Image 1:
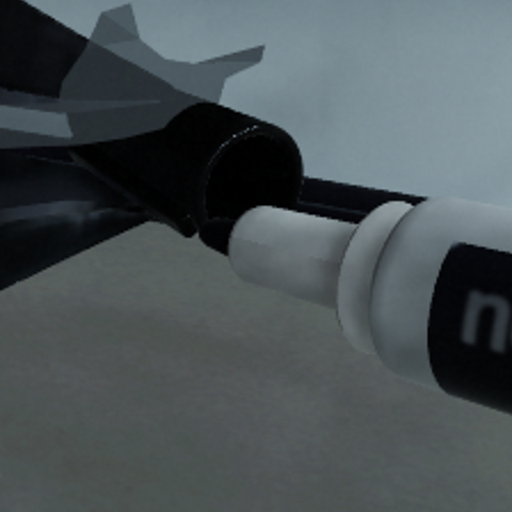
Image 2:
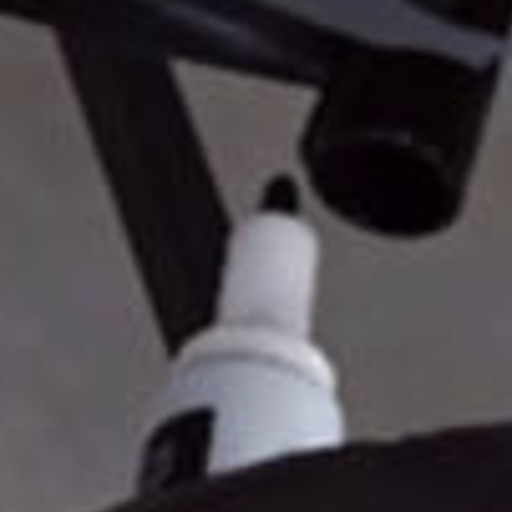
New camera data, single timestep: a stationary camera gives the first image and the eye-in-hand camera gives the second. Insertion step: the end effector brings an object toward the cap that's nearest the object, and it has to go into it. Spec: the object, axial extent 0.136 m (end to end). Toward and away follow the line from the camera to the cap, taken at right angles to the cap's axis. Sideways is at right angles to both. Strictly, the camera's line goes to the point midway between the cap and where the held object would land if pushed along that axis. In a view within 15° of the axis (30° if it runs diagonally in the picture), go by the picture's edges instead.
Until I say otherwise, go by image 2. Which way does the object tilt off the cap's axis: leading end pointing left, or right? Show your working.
Leading end at (283, 178)
20 mm back along its center line: (258, 350)
If it were straight, that would be at (210, 356)
The difference has a component of 42.1 px right
At about 12.39 px/mm, that's 42.1 / 12.39 = 3.4 mm
Its back end leans asin(3.4 / 20) = 10° that way, so its leading end points left
=> left

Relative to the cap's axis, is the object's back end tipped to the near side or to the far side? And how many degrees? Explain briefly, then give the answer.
If it were straight, the object would be seen about 52° from end-on
It's seen about 45° from end-on
Its back end leans 52 - 45 = 7° to the near side, so its leading end points to the far side
=> near side, 7 deg
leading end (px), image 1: (202, 230)
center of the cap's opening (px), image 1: (253, 189)
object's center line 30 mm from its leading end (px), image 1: (460, 296)
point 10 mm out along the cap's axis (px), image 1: (312, 222)
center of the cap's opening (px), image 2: (383, 186)
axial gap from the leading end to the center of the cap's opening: 2.7 mm
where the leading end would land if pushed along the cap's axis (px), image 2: (293, 155)
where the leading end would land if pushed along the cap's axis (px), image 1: (188, 220)

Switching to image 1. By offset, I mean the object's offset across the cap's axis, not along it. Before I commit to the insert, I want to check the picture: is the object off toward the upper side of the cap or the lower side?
It's off toward the lower side in the picture.

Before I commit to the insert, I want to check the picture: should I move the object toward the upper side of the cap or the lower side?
Move it toward the upper side in the picture.
